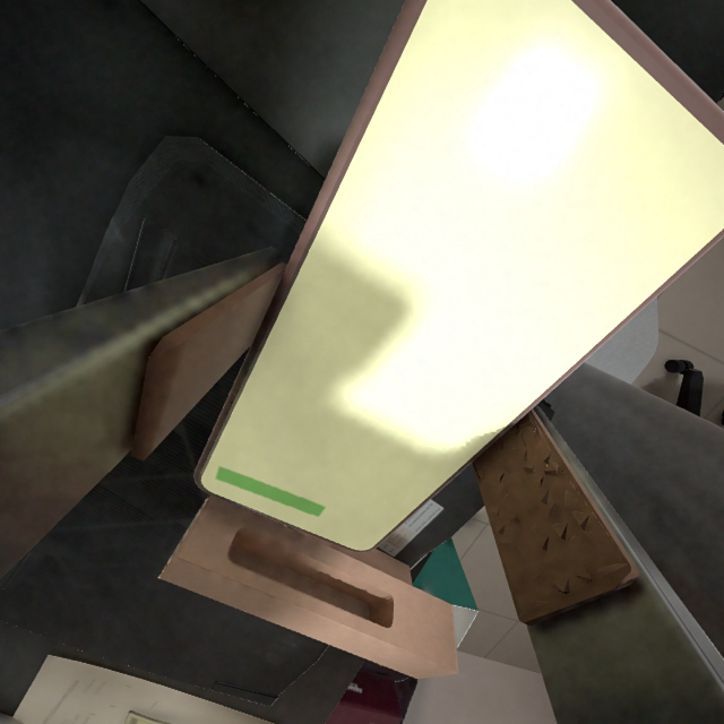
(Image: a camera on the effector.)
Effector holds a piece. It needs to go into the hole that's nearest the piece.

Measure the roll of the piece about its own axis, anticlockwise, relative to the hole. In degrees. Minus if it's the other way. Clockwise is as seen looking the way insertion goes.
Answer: 1
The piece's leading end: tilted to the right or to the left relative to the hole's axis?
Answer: right
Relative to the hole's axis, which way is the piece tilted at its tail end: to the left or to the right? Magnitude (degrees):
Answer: 3° left
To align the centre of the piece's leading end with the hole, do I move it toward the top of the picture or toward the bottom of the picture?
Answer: down
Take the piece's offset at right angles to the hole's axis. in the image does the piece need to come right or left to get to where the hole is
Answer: right
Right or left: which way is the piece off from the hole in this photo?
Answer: It's off to the left.
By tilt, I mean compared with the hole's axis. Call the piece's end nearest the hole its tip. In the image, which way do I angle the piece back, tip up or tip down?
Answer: Tip up
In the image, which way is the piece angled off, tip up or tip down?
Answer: Tip down
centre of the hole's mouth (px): [318, 579]
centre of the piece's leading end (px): [284, 515]
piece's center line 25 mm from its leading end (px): [310, 481]
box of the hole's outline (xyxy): [223, 525, 394, 630]
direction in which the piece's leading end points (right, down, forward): [-0.50, 0.74, 0.45]
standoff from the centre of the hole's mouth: 17 mm
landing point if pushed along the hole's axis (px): [267, 531]
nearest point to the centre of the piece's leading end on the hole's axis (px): [339, 567]
